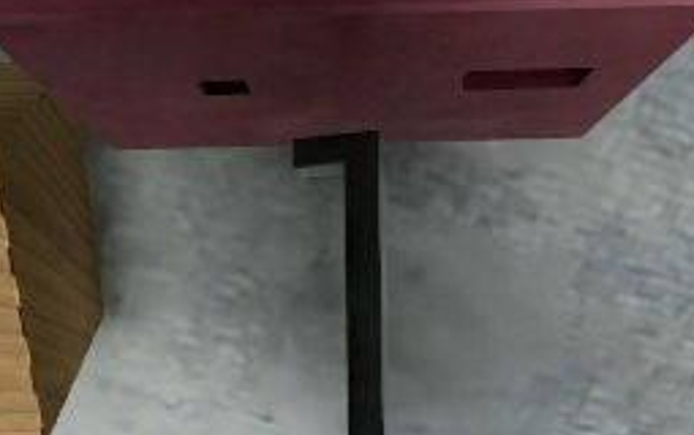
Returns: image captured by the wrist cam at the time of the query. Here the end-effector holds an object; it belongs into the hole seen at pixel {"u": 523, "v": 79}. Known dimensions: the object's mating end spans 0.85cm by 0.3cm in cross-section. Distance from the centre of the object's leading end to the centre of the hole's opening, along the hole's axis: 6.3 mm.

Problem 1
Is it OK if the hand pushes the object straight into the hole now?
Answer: No. Swing the object's back end 6.9 degrees away from the camera, pivoting on its leading end. Turn it 13.5 degrees clockwise, as seen from its back end. Shift the object 18.1 mm right and 6.5 mm away from the camera. Then guide it straight in.

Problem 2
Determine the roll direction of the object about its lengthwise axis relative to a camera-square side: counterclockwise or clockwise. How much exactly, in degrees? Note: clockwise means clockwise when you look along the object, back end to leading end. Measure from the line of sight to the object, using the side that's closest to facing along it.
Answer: 13.8 degrees counterclockwise

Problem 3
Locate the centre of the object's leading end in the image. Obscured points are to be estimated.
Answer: (338, 138)

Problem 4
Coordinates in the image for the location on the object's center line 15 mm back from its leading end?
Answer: (341, 295)

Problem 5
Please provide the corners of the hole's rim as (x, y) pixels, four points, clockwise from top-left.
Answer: (466, 70), (594, 67), (577, 87), (458, 90)

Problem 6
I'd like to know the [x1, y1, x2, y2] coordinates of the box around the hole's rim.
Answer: [458, 67, 594, 90]

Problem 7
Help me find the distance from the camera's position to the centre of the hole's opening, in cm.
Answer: 10.2 cm

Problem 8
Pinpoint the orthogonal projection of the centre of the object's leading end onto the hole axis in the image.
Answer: (523, 144)

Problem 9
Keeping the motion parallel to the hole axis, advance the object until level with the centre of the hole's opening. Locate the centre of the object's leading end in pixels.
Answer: (336, 70)
